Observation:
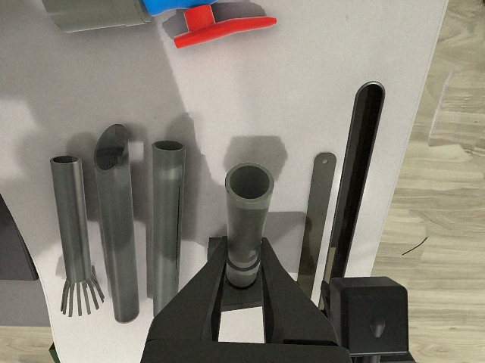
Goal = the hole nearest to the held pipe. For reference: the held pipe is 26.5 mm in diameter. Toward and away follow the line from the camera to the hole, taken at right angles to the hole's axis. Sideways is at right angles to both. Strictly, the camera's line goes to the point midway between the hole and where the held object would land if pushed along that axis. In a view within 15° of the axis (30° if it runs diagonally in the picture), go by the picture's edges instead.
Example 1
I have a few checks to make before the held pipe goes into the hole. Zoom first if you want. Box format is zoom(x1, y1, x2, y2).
zoom(200, 200, 320, 320)
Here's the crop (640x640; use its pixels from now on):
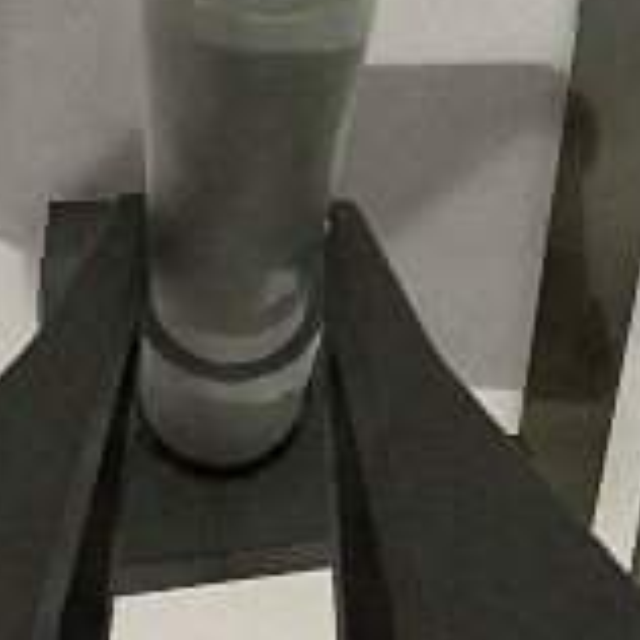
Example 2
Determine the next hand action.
Swing the held pipe's rear end 4.4° right and 5.3° away from the camera, pivoting on its leading end. Then push it straight in.
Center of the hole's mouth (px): [218, 382]
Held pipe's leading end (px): [221, 379]
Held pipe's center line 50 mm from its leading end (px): [231, 277]
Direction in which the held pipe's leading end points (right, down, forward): [-0.03, 0.55, 0.83]
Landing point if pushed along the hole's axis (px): [219, 384]
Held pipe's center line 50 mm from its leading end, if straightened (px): [270, 257]
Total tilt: 6.8°
